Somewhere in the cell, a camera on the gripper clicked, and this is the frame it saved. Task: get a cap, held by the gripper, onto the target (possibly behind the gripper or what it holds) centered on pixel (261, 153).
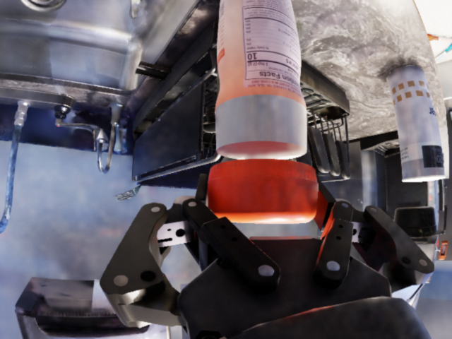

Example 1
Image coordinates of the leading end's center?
(262, 171)

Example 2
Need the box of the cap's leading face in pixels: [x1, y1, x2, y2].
[209, 158, 315, 180]

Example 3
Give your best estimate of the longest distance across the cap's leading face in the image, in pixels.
105 px

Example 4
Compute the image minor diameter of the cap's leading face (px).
22 px

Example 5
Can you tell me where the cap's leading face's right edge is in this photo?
(314, 172)

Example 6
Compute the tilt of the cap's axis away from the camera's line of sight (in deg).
78 degrees

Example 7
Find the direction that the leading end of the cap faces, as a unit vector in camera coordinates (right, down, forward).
[0.04, -0.98, 0.21]

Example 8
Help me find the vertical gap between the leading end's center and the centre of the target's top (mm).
15.2 mm

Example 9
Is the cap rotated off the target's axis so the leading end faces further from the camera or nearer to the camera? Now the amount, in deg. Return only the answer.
Further, 4 degrees

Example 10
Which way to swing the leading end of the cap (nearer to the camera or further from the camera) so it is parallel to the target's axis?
Nearer

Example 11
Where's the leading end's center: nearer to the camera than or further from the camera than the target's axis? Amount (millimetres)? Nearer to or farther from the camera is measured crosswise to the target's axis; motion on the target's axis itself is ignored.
Unclear from this view: probably between 21.0 mm nearer and 7.0 mm nearer. I'd look again from closer, or from another side.
